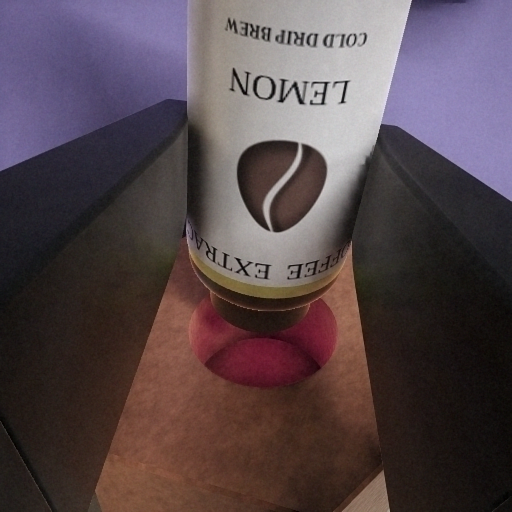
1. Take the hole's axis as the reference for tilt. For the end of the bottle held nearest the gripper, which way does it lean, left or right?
right

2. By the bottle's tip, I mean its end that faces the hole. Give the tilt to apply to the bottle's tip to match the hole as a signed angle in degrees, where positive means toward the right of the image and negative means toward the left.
+4°
